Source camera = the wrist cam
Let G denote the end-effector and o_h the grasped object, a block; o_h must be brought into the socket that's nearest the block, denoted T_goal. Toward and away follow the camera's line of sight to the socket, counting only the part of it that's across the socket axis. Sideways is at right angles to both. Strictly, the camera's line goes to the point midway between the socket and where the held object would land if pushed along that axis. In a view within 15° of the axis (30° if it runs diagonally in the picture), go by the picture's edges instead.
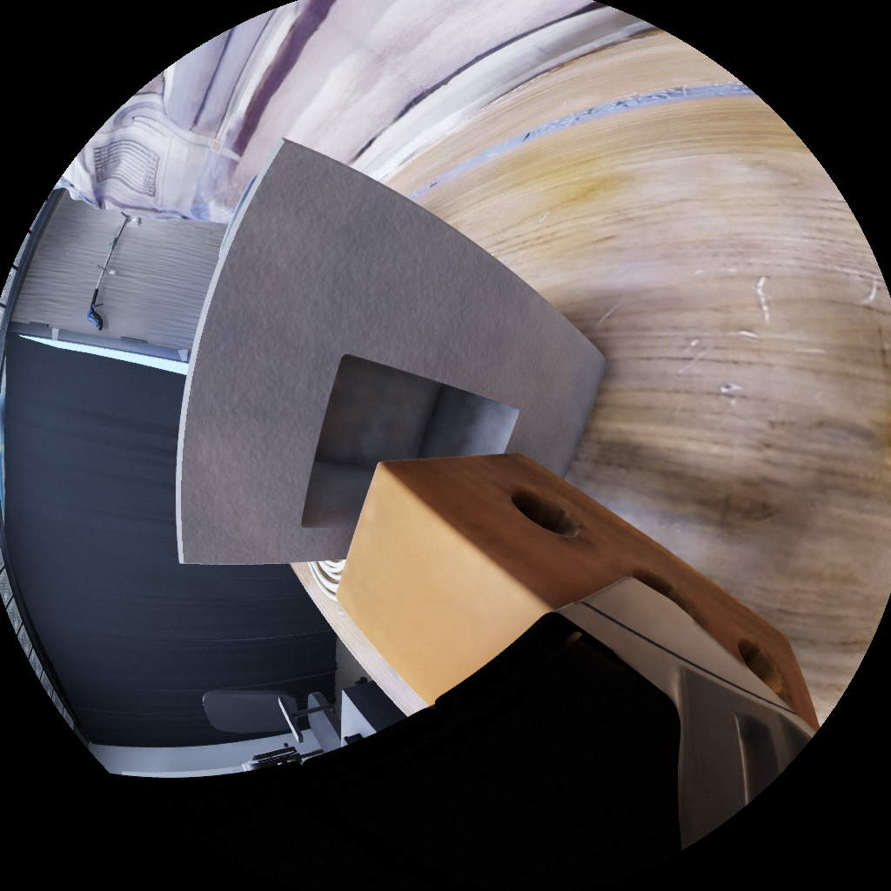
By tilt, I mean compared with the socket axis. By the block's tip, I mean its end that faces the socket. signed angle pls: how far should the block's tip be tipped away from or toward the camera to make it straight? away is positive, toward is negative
+12.7°

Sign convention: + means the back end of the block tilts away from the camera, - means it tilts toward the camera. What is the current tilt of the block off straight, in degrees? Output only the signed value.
+12.7

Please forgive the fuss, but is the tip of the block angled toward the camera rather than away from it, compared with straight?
Yes

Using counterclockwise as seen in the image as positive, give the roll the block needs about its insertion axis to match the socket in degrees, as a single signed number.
-2.7

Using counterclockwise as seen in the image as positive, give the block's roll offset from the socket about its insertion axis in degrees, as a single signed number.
2.7

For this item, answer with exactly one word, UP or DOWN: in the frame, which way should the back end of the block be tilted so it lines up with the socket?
UP

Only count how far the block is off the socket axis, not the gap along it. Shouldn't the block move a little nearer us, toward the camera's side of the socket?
Yes

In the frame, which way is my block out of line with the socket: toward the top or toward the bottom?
bottom

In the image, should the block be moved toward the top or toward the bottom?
Top
